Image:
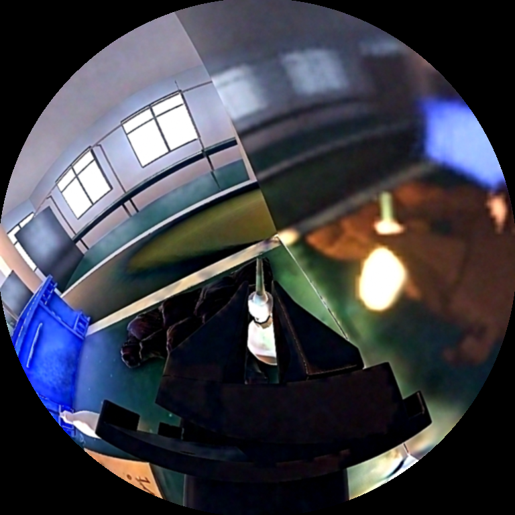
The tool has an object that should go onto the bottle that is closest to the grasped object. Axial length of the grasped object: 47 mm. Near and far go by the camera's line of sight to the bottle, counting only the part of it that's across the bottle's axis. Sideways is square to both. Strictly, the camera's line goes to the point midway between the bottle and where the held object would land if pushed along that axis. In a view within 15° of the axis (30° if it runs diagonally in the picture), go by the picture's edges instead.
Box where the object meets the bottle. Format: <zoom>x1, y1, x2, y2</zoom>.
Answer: <zoom>220, 240, 320, 340</zoom>
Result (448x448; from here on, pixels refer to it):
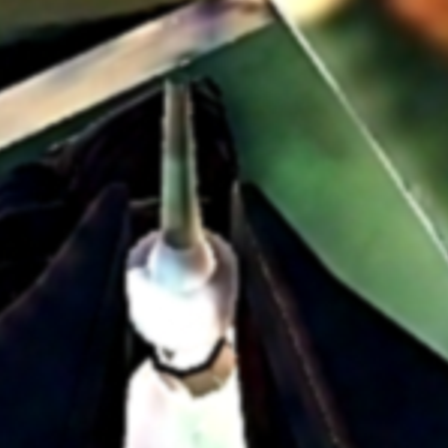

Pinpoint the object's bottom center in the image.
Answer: (182, 305)

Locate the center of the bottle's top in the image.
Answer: (185, 341)

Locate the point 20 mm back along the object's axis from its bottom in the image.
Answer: (180, 227)

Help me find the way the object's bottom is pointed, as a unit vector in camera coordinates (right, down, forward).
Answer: [0.03, 0.72, 0.69]

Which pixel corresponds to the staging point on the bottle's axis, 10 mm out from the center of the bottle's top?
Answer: (166, 309)

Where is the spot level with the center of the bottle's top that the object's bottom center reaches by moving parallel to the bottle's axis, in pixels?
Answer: (186, 312)

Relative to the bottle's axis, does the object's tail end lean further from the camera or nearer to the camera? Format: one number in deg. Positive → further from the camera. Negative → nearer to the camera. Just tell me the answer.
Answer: -6.5

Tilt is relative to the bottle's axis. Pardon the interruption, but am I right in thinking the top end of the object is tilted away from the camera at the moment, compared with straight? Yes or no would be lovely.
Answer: No

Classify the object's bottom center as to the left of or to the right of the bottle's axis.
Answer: Right

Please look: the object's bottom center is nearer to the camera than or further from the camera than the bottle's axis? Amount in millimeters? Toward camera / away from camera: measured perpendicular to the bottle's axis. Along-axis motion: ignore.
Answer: 4.3 mm further

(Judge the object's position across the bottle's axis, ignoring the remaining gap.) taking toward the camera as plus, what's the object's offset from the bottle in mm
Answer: -4.3 mm

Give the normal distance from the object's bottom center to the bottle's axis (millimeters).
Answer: 4.9
